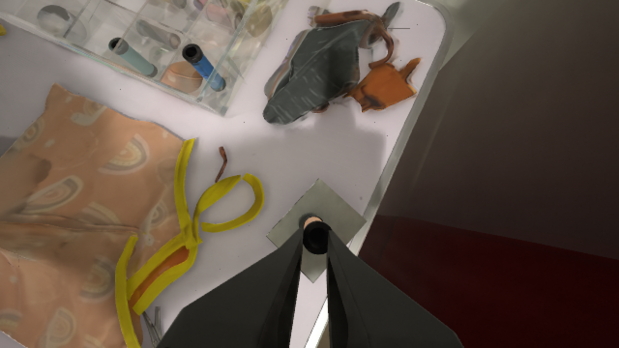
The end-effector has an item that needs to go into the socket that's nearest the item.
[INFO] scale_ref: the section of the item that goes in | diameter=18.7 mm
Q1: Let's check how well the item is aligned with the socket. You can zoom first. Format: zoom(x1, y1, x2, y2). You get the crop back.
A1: zoom(260, 170, 360, 270)
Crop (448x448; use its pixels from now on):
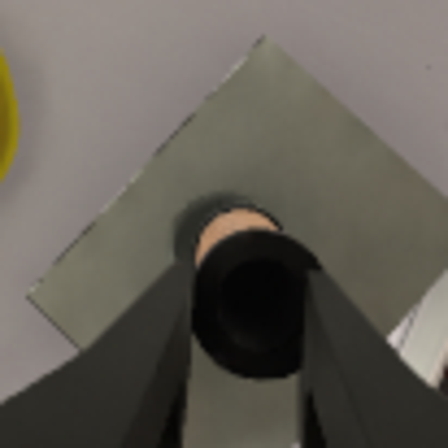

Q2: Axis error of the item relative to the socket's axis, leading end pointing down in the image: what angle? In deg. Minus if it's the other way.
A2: 1.2

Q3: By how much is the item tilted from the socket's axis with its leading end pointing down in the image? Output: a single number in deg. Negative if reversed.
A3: 1.2

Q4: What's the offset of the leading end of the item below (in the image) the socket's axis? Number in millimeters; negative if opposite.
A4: 0

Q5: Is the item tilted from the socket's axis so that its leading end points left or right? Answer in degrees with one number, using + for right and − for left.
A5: -1.8

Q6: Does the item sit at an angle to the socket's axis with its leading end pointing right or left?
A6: left
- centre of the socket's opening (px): (222, 252)
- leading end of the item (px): (240, 252)
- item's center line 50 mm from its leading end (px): (247, 287)
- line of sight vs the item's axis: 5.3°
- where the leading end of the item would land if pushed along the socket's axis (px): (240, 250)
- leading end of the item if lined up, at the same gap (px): (221, 255)
